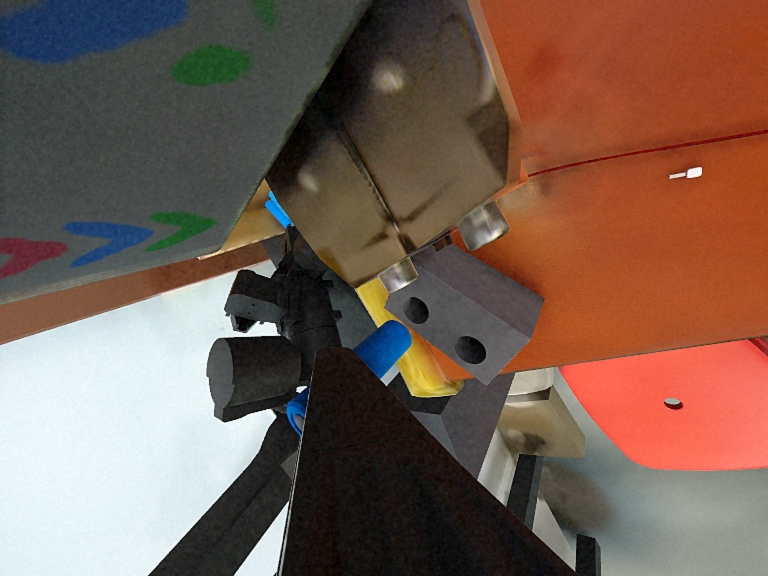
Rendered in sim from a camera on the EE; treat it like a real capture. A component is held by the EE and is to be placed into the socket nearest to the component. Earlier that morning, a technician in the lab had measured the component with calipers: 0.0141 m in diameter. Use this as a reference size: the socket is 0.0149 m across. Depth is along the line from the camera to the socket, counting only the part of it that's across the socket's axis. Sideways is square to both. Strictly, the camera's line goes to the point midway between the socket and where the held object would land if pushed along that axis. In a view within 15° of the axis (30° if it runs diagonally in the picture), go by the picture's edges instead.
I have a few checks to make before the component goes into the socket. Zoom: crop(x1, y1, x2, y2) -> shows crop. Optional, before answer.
crop(320, 240, 490, 410)
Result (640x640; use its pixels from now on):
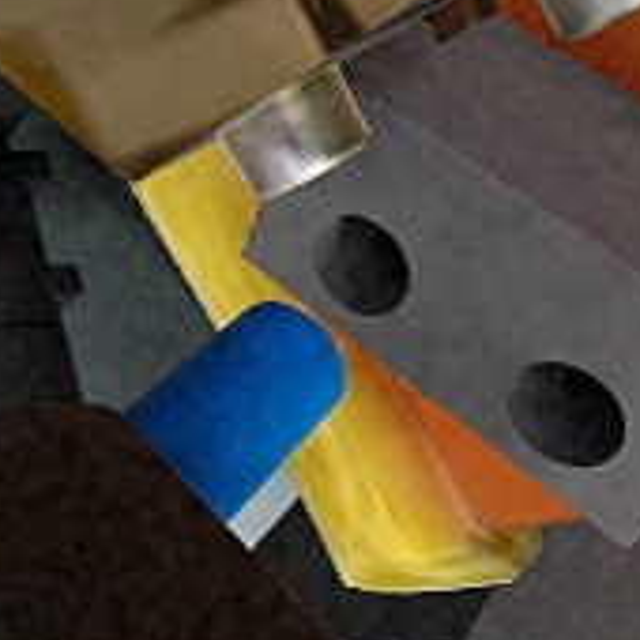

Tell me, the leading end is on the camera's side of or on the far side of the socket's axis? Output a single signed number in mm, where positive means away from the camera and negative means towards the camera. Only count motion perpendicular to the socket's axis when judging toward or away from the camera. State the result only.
-8

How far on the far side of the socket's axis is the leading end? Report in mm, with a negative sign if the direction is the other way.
-8

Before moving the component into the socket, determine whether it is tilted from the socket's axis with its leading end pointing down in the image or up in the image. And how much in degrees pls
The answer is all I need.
1.1 degrees up

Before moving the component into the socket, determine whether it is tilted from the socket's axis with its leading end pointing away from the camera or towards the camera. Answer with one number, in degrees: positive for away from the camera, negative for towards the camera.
-0.1

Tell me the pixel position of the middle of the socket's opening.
(359, 266)

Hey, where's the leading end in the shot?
(292, 355)

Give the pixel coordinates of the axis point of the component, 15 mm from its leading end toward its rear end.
(212, 431)

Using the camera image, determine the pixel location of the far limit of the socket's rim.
(328, 293)

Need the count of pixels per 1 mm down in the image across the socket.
7.5

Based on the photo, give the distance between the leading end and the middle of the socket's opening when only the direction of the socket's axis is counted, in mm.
29

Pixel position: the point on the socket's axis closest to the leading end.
(238, 369)

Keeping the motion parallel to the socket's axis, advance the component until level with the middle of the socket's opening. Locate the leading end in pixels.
(410, 250)
